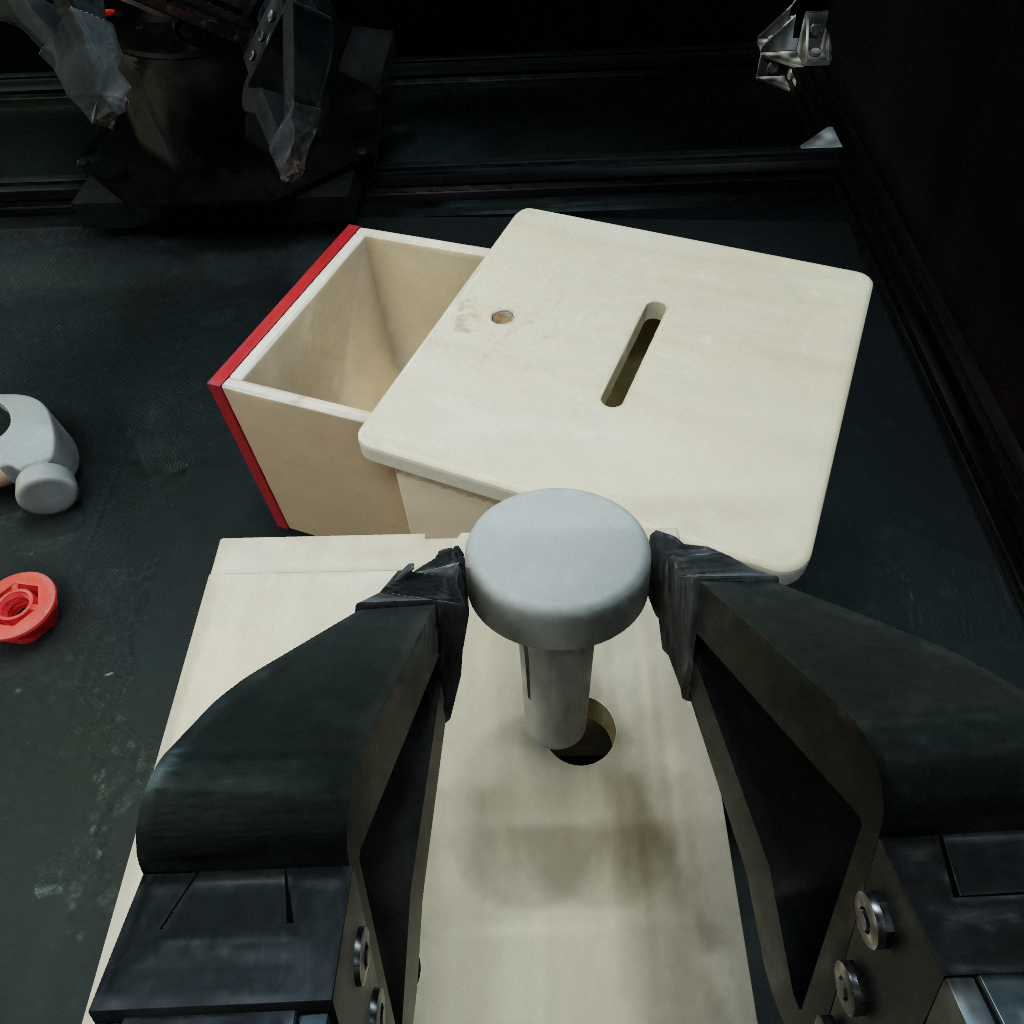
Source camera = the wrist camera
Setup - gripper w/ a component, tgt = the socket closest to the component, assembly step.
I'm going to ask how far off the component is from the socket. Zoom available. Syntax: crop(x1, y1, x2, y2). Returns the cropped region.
crop(420, 590, 660, 830)
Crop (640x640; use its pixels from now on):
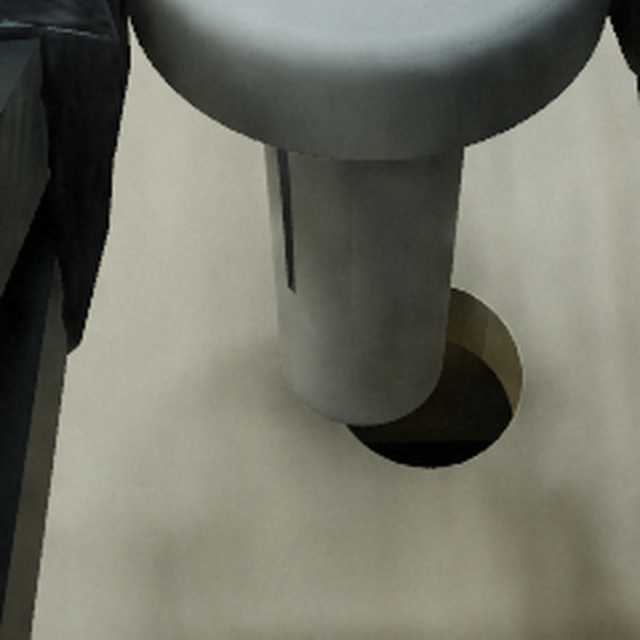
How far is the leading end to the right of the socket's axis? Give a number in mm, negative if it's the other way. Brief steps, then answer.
Leading end at [361, 356], socket at [425, 372]
Gap along the axis ≈ 2.2 mm
Pushed straight in, it lands at [361, 367]
Its miss has a component of 64.0 px to the left
Scale that way ≈ 11.76 px/mm
Offset = 64.0 / 11.76 = 5.4 mm
Answer: -5.4
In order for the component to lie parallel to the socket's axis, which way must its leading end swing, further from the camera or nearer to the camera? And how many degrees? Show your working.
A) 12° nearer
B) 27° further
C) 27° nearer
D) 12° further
Leading end at [361, 356]
30 mm back along its center line: [364, 123]
If it were straight, that would be at [362, 195]
The difference has a component of 75.5 px further from the camera
At about 12.12 px/mm, that's 75.5 / 12.12 = 6.2 mm
Its top leans asin(6.2 / 30) = 12° that way, so its leading end points nearer to the camera
Answer: D
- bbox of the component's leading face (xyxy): [280, 289, 443, 428]
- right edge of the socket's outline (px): [522, 378]
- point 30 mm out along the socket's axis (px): [436, 214]
